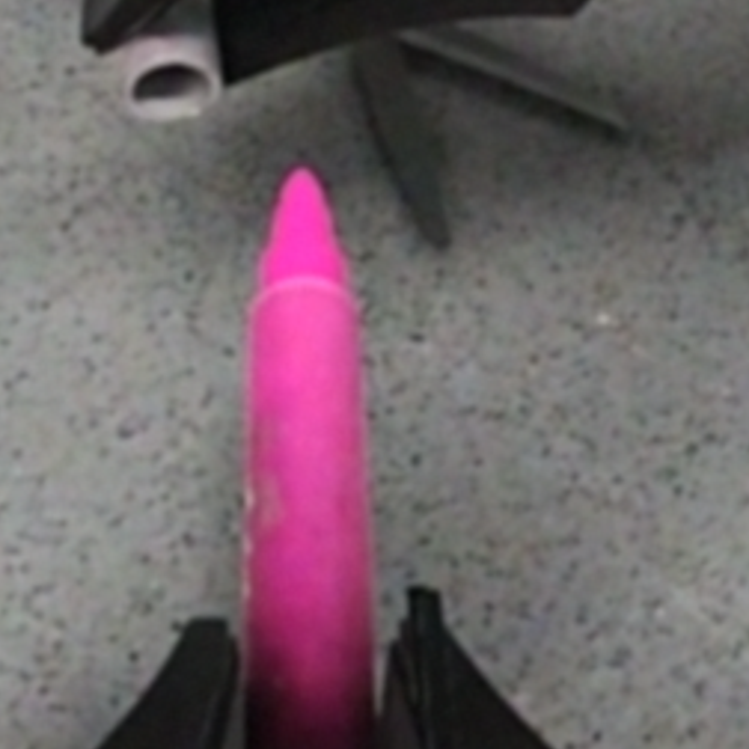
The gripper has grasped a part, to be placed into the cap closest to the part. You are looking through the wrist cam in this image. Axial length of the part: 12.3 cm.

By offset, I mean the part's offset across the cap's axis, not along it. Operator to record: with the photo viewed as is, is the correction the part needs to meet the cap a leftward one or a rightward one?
Leftward
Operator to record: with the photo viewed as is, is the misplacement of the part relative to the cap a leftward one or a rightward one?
Rightward
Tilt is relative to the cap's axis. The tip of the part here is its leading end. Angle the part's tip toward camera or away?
toward
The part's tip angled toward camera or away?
away
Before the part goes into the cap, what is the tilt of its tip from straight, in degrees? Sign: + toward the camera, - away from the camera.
-6°
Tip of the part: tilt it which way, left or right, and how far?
7° to the left
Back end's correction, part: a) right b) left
a
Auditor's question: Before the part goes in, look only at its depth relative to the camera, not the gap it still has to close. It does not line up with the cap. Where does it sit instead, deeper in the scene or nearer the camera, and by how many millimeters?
Deeper in the scene, 6 mm
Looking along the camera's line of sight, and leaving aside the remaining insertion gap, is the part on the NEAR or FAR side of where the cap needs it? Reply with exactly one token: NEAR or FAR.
FAR
